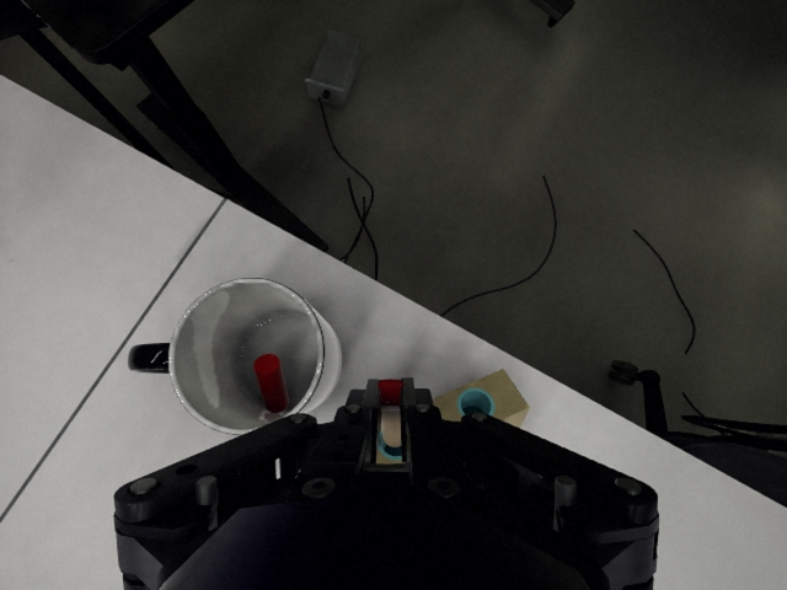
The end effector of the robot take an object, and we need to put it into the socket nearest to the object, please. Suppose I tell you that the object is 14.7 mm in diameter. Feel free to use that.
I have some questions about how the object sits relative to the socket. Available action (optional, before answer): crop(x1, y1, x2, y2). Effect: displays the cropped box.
crop(340, 370, 470, 500)
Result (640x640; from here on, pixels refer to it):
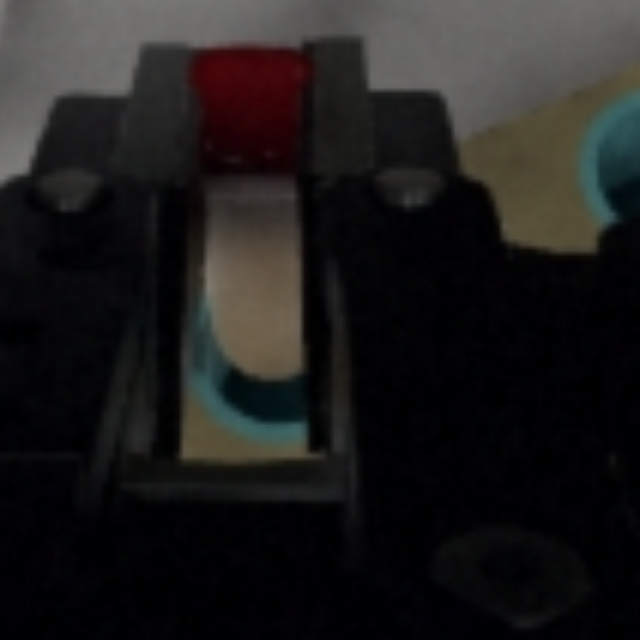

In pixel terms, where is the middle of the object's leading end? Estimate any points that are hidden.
(272, 314)

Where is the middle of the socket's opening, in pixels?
(279, 345)

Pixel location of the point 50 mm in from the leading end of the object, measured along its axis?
(261, 207)

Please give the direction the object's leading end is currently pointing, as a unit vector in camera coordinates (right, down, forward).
[0.03, 0.51, 0.86]

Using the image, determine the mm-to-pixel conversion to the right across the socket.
8.2

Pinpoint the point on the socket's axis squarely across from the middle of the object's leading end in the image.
(277, 328)

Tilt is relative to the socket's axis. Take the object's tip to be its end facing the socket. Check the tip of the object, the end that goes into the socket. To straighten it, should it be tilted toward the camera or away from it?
Toward the camera

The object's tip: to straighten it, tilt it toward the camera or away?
Toward, by 9°.

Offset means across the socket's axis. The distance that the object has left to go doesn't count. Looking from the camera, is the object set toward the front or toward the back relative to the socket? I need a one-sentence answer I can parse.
It is set toward the back.

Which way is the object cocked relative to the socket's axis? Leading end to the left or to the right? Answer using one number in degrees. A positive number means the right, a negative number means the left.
-1
